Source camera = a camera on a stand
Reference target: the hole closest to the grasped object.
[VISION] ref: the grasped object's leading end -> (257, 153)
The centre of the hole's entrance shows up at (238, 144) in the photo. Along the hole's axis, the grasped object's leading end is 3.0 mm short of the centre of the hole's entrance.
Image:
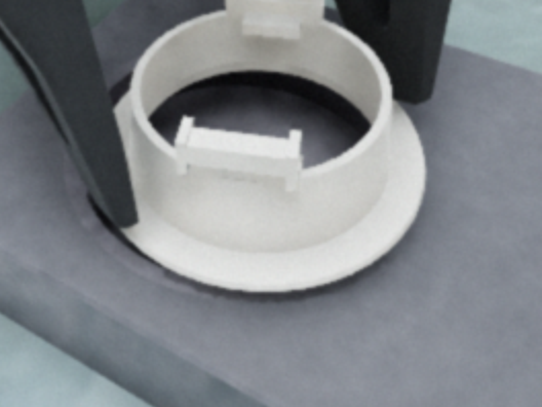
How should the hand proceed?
Move the grasped object 4 mm to the left and 5 mm away from the viewer. Then push it straight in.
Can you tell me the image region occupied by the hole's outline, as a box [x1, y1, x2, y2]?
[79, 42, 403, 284]
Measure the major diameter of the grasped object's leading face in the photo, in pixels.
328 px
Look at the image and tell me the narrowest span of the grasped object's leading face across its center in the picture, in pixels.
243 px
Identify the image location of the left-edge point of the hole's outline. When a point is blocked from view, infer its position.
(81, 136)
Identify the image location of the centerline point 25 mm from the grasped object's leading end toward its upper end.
(259, 52)
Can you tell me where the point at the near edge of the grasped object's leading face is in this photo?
(254, 295)
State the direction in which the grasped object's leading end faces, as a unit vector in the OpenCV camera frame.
[0.05, 0.77, 0.64]
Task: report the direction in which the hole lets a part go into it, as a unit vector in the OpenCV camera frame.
[0.04, 0.76, 0.65]
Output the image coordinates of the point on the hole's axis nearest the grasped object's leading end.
(238, 133)
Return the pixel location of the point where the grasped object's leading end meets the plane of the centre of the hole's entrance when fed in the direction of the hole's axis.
(256, 164)
